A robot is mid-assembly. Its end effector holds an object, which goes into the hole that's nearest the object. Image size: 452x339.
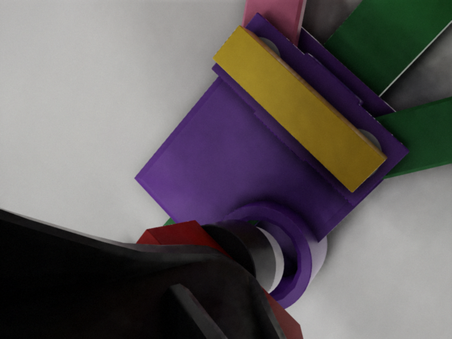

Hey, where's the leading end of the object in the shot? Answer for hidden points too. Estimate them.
(251, 260)
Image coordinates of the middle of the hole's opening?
(257, 260)
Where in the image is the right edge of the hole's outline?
(300, 264)
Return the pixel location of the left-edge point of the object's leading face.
(220, 257)
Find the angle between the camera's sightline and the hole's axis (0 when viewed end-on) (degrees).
22
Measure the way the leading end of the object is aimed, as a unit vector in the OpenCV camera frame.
[0.40, 0.00, 0.92]
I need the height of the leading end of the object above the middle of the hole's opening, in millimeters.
8.9
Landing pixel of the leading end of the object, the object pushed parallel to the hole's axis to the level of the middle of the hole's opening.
(260, 253)
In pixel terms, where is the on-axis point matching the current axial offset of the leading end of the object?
(248, 267)
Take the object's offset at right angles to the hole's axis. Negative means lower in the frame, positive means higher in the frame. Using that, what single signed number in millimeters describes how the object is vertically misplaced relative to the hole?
+2.2 mm
